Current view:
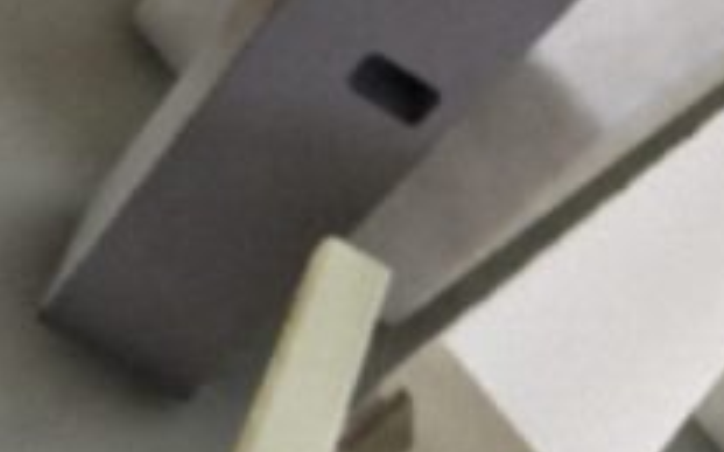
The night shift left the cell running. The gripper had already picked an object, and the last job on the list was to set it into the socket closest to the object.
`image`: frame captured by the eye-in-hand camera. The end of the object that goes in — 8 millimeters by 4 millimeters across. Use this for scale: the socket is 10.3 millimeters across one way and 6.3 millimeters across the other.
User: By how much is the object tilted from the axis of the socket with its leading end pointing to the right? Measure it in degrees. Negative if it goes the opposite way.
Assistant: 6
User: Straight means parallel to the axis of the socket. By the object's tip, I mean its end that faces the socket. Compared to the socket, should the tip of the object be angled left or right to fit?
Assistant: Left.
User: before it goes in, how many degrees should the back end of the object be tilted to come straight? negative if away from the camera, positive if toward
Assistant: +3°
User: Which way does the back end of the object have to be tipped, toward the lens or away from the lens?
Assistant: Toward the lens
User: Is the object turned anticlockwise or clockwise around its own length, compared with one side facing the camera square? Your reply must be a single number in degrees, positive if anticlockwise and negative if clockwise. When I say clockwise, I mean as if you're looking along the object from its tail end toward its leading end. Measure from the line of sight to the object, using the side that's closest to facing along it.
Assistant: -14
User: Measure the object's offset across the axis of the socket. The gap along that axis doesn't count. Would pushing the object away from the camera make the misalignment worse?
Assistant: Yes
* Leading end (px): (354, 259)
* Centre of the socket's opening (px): (393, 90)
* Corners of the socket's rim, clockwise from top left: (371, 49), (446, 95), (414, 129), (341, 84)
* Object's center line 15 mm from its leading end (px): (314, 367)
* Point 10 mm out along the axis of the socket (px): (382, 144)
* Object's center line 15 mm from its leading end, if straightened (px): (331, 367)
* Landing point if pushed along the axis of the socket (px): (380, 133)
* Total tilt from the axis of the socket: 7°
